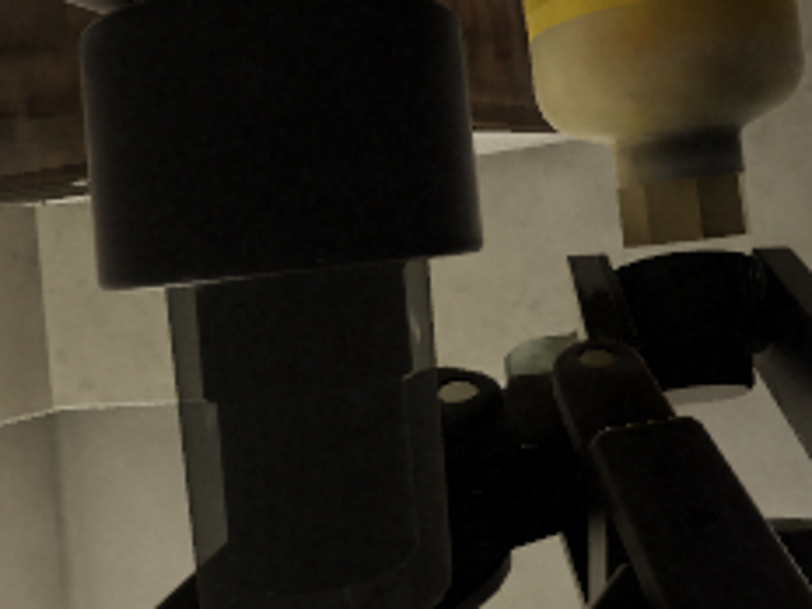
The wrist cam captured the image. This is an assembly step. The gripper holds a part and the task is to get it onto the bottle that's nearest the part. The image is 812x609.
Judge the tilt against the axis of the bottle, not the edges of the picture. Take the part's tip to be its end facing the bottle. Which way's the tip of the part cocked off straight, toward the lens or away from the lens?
Away

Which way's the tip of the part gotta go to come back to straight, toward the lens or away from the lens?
Toward

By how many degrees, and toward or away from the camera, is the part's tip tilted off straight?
19 degrees, away from the camera.

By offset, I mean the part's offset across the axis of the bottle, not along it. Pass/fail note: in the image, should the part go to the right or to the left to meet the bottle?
To the right

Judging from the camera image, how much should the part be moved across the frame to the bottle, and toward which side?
1.7 mm toward the right
